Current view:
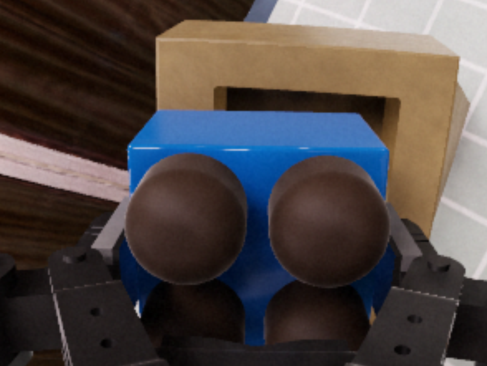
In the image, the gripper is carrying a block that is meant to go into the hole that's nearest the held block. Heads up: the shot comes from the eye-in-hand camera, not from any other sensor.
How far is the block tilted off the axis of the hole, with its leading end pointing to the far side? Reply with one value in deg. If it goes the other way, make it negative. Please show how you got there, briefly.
Leading end at (256, 207)
50 mm back along its center line: (256, 291)
If it were straight, that would be at (236, 305)
The difference has a component of 15.4 px to the near side
At about 3.41 px/mm, that's 15.4 / 3.41 = 4.5 mm
Its rear end leans asin(4.5 / 50) = 5° that way, so its leading end points to the far side
Answer: 5
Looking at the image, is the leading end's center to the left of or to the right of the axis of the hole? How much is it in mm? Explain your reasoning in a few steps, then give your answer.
Leading end at (256, 207), hole at (301, 178)
Gap along the axis ≈ 23.2 mm
Pushed straight in, it lands at (262, 177)
Its miss has a component of 38.8 px left
Scale that way ≈ 2.84 px/mm
Offset = 38.8 / 2.84 = 13.7 mm
Answer: 13.7 mm left
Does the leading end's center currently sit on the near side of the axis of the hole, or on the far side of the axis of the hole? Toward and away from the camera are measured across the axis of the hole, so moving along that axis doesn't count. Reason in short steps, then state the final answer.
Leading end at (256, 207), hole at (301, 178)
Gap along the axis ≈ 23.2 mm
Pushed straight in, it lands at (262, 177)
Its miss has a component of 3.5 px to the far side
Scale that way ≈ 2.59 px/mm
Offset = 3.5 / 2.59 = 1.4 mm
Answer: far side
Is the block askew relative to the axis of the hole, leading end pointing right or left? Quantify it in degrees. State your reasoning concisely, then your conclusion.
Leading end at (256, 207)
50 mm back along its center line: (256, 291)
If it were straight, that would be at (236, 305)
The difference has a component of 17.7 px right
At about 4.35 px/mm, that's 17.7 / 4.35 = 4.1 mm
Its rear end leans asin(4.1 / 50) = 5° that way, so its leading end points left
Answer: 5° left
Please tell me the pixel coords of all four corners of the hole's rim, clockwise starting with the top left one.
(213, 85), (401, 98), (377, 258), (212, 247)
